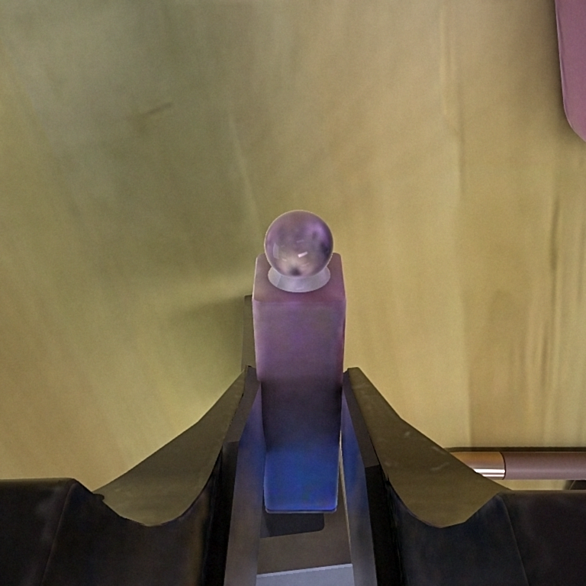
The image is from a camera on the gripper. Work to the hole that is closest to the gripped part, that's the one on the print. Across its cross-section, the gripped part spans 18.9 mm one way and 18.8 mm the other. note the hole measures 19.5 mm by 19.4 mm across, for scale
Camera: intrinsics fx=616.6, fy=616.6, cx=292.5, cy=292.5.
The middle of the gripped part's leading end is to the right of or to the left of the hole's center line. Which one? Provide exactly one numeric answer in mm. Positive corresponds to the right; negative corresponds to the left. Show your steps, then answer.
Leading end at (300, 484), hole at (288, 504)
Gap along the axis ≈ 9.5 mm
Pushed straight in, it lands at (305, 505)
Its miss has a component of 16.4 px to the right
Scale that way ≈ 3.56 px/mm
Offset = 16.4 / 3.56 = 4.6 mm
Final answer: 4.6
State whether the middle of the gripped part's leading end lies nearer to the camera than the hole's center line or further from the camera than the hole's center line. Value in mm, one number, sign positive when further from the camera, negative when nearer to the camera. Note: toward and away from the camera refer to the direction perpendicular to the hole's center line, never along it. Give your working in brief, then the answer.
Leading end at (300, 484), hole at (288, 504)
Gap along the axis ≈ 9.5 mm
Pushed straight in, it lands at (305, 505)
Its miss has a component of 5.5 px nearer to the camera
Scale that way ≈ 2.98 px/mm
Offset = 5.5 / 2.98 = 1.8 mm
Final answer: -1.8
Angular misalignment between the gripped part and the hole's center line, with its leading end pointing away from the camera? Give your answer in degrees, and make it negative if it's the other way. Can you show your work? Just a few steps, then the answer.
Leading end at (300, 484)
50 mm back along its center line: (299, 342)
If it were straight, that would be at (270, 343)
The difference has a component of 4.9 px nearer to the camera
At about 2.77 px/mm, that's 4.9 / 2.77 = 1.8 mm
Its rear end leans asin(1.8 / 50) = 2° that way, so its leading end points further from the camera
Final answer: 2
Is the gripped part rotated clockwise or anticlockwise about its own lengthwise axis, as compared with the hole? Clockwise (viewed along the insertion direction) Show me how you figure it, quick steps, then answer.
Across its leading end, its midline runs from (266, 484) to (334, 484)
Matched to the hole, that would run from (266, 485) to (334, 482)
So it's rolled about 2° clockwise
Final answer: clockwise
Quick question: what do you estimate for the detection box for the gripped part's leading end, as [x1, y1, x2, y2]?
[265, 456, 336, 513]
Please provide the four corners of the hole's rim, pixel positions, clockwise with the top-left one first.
(254, 480), (320, 472), (325, 530), (253, 539)
